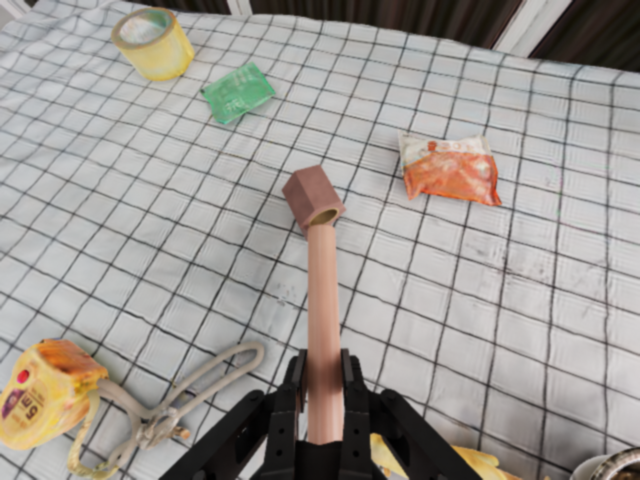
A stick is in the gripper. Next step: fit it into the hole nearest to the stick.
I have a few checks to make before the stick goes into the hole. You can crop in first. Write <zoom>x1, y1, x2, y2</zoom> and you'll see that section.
<zoom>280, 190, 420, 330</zoom>
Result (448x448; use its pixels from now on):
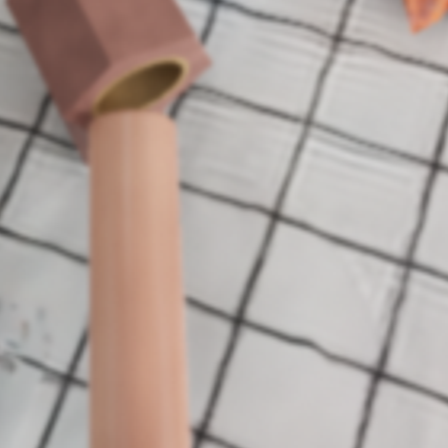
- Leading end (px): (132, 125)
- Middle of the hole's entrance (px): (140, 90)
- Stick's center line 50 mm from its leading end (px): (136, 294)
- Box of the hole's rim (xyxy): [97, 61, 183, 116]
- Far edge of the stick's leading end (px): (139, 139)
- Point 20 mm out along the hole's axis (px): (170, 146)
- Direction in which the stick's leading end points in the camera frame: [-0.02, -0.95, 0.32]
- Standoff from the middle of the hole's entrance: 8 mm
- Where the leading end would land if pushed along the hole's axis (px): (120, 102)
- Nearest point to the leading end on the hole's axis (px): (152, 112)
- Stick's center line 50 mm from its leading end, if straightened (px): (210, 276)

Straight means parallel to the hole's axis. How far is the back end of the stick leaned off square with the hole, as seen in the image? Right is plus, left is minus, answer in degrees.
-24°

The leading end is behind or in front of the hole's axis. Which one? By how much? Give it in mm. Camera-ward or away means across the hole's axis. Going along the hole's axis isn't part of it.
Hard to tell from this view: probably between 2 mm in front and 9 mm behind. I'd look again from closer, or from another side.
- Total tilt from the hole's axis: 25°
